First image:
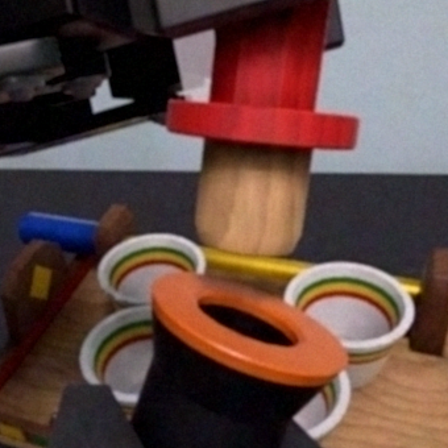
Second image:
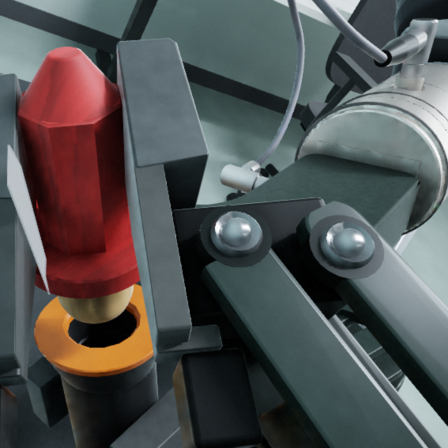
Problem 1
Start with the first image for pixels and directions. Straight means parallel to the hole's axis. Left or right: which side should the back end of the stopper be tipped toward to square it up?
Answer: Right
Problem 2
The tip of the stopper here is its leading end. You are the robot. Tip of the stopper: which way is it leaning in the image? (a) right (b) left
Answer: a
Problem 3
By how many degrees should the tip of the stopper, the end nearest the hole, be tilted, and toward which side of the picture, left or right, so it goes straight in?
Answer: 13° to the left
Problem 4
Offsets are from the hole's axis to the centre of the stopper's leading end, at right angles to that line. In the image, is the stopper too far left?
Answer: Yes
